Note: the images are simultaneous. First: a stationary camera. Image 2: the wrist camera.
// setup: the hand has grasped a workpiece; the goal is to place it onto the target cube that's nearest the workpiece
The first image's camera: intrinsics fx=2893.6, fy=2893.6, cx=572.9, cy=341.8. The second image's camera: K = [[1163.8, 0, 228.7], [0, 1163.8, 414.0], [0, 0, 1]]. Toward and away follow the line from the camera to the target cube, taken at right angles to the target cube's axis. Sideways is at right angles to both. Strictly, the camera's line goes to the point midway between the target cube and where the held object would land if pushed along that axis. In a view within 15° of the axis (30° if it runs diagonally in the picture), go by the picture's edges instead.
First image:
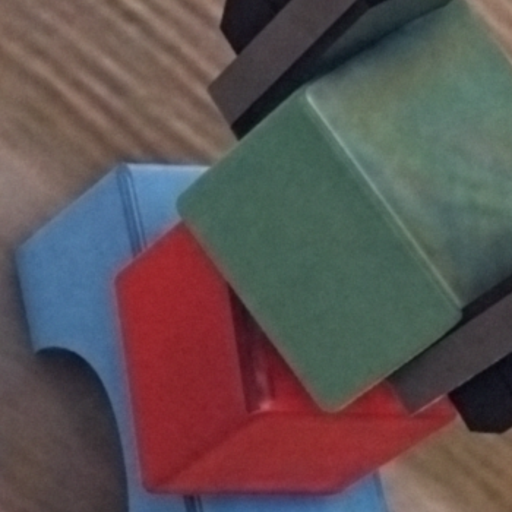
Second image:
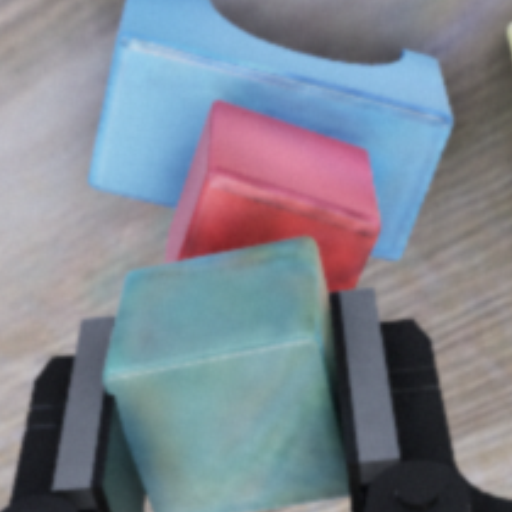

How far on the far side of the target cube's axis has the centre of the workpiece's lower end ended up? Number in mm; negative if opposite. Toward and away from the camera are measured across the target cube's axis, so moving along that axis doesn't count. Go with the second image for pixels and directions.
6

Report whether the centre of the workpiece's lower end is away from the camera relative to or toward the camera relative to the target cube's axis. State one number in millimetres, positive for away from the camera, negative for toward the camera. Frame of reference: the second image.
6

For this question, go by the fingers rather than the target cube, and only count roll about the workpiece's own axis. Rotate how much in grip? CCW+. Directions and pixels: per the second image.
-6°

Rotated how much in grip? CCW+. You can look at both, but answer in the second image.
+6°

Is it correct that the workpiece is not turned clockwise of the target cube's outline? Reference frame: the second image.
Yes

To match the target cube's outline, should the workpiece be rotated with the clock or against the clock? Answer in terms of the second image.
with

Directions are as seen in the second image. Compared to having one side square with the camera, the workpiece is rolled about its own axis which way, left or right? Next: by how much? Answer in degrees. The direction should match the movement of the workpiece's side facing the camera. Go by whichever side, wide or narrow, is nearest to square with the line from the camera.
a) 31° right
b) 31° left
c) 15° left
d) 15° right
c

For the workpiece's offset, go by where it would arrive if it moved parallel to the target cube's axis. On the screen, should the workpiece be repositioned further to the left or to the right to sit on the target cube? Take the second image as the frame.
It should be repositioned further to the right.

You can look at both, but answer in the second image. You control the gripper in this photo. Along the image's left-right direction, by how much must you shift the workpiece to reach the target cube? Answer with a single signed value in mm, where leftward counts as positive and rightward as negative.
-5 mm

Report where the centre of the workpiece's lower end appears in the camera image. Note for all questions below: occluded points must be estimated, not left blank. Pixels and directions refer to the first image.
(325, 255)

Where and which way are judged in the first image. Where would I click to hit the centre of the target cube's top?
(349, 298)

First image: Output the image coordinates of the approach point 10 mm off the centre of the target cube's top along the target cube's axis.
(394, 266)

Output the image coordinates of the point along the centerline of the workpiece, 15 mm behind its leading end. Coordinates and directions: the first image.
(394, 202)

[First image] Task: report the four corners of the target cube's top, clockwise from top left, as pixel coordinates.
(228, 174), (427, 195), (466, 419), (265, 409)

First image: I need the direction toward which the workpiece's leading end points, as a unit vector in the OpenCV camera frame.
[-0.58, 0.38, 0.72]

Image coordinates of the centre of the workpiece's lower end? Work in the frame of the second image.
(239, 329)

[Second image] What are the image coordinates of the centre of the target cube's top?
(267, 276)

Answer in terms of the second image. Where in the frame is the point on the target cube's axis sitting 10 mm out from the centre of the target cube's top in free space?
(268, 309)

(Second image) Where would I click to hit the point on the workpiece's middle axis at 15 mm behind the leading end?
(237, 383)

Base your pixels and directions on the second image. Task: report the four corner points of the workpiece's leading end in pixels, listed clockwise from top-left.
(121, 269), (316, 230), (350, 385), (171, 416)

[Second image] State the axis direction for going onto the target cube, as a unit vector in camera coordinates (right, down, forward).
[0.01, -0.61, 0.79]

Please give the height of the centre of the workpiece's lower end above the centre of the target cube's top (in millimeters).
7

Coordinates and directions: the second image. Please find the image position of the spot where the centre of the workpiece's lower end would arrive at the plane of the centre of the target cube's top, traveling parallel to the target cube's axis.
(239, 307)

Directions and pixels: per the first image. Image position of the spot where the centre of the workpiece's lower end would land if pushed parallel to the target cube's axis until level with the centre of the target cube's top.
(296, 276)

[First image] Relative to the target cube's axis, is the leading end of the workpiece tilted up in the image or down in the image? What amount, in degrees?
1° down

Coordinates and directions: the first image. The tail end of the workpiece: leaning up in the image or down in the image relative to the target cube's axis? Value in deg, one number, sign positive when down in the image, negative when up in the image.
-1
